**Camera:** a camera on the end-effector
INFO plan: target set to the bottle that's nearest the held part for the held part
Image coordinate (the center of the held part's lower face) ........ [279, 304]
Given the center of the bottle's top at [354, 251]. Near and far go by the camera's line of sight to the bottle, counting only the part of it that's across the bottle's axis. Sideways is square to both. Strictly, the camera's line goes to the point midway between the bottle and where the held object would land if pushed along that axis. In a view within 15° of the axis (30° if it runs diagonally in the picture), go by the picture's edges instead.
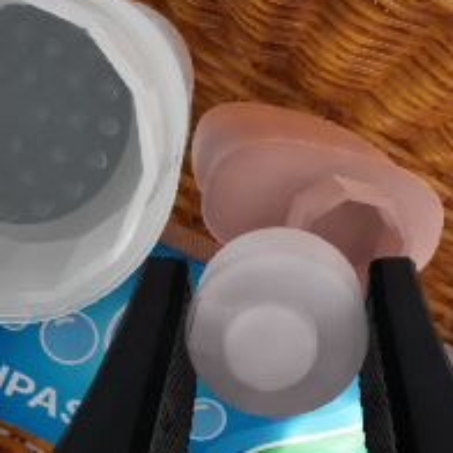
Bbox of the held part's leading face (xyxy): [197, 225, 362, 378]
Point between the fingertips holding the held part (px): [278, 291]
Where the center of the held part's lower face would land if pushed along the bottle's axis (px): [274, 290]

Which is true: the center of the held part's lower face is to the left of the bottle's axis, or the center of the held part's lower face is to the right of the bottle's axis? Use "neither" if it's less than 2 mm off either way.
Left

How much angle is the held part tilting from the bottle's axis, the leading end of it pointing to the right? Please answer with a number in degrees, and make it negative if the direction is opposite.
+7

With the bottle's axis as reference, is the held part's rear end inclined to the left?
Yes

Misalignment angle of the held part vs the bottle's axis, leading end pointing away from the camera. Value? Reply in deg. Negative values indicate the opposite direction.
+4

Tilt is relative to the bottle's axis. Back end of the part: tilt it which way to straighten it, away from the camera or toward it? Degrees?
Away from the camera, 4°
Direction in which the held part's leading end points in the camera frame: [0.03, -0.05, 1.00]
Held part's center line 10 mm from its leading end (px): [277, 328]
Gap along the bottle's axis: 6.6 mm
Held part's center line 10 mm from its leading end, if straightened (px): [287, 328]
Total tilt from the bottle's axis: 8 deg
